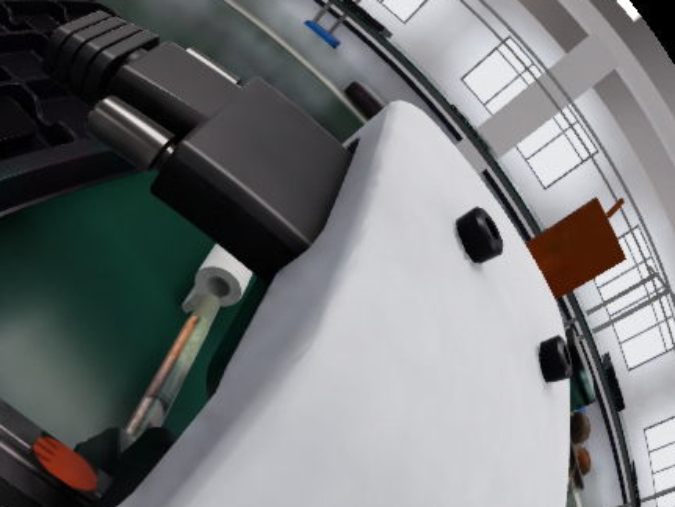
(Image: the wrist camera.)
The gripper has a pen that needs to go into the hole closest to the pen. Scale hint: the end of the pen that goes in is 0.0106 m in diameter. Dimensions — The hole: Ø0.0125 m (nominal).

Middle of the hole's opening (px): (217, 286)
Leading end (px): (210, 300)
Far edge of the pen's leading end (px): (207, 307)
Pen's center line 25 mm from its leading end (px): (192, 336)
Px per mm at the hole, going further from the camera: 1.5
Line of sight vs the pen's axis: 42 degrees
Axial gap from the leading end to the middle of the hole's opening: 18 mm
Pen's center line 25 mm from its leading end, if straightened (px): (190, 337)
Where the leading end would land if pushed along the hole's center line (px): (223, 278)
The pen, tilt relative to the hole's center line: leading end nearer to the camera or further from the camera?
Further
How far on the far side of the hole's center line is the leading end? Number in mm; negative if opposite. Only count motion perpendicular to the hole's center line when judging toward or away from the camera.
-7
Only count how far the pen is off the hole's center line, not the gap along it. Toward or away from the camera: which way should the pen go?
Away from the camera
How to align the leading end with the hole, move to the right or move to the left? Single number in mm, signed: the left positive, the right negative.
0
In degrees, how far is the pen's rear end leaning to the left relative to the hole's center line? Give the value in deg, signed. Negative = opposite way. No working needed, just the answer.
-1
